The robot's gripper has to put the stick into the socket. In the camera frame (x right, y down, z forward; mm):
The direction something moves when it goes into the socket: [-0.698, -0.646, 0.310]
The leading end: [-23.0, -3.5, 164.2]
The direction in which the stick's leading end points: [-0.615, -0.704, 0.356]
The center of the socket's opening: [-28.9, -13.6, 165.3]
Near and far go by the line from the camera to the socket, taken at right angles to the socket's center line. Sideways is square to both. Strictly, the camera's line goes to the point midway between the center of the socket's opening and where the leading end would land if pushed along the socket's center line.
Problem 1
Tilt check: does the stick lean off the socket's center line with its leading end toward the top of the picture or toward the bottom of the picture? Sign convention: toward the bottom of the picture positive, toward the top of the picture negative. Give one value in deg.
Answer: -6
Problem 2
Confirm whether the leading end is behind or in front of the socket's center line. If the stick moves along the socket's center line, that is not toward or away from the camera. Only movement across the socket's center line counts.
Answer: behind
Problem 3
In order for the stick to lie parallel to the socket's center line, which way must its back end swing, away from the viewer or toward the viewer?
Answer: away
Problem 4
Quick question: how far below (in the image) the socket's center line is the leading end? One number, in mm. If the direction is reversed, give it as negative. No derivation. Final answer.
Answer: 3.3
